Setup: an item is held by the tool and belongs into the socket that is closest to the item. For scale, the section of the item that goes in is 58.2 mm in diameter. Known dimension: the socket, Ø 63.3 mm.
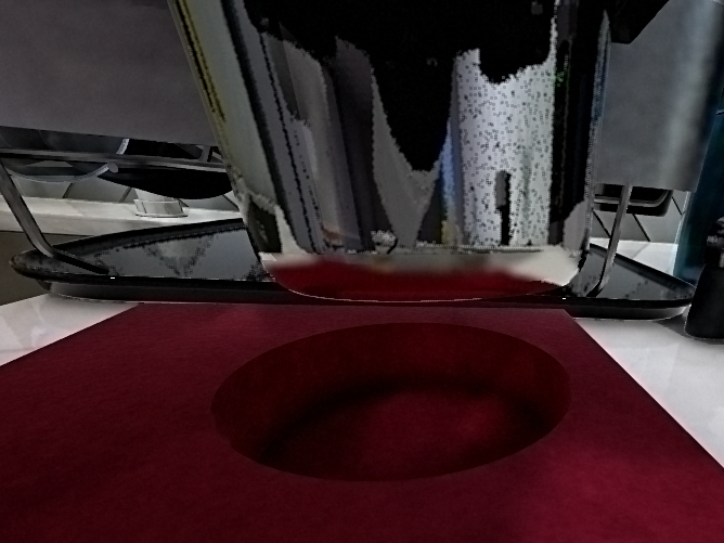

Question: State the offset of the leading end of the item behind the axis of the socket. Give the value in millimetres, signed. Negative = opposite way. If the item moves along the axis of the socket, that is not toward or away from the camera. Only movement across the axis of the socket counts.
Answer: 7
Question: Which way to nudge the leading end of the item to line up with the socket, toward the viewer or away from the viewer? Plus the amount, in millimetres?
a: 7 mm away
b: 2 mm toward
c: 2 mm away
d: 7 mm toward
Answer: d
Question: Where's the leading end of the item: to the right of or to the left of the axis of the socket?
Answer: right
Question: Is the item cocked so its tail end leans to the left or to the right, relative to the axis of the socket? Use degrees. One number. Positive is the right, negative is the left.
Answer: -2.8
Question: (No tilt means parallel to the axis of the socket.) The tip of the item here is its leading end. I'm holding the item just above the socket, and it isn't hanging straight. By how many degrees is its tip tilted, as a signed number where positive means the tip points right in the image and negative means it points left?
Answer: 2.8°
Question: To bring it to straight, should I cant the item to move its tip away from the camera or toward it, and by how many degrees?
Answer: Tip away from the camera, 6.7°
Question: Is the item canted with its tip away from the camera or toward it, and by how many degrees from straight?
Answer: Tip toward the camera, 6.7°
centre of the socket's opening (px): [412, 373]
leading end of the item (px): [438, 284]
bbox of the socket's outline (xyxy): [212, 322, 572, 480]
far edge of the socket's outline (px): [413, 322]
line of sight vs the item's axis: 83.8°
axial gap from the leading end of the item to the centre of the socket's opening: 16 mm
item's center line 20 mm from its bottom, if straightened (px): [433, 160]
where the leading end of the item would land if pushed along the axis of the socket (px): [442, 358]
